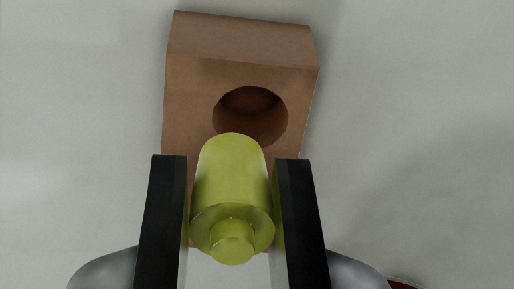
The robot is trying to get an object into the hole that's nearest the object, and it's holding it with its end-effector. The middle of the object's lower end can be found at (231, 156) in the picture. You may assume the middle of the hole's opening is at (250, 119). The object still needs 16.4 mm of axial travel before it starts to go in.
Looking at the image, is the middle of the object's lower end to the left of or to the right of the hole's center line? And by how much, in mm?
4.9 mm left
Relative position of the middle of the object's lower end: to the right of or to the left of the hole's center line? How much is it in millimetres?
4.9 mm left
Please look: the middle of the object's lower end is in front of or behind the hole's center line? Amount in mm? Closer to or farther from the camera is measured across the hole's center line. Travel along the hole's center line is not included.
0.4 mm in front
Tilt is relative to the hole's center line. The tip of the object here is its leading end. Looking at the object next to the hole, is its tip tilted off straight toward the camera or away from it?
Its tip is tilted off toward the camera.
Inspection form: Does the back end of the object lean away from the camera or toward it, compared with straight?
The back end leans 3° away from the camera.
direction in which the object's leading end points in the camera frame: [-0.04, -0.64, 0.77]
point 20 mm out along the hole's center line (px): (252, 167)
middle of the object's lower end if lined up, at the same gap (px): (252, 157)
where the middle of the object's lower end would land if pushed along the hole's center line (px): (231, 118)
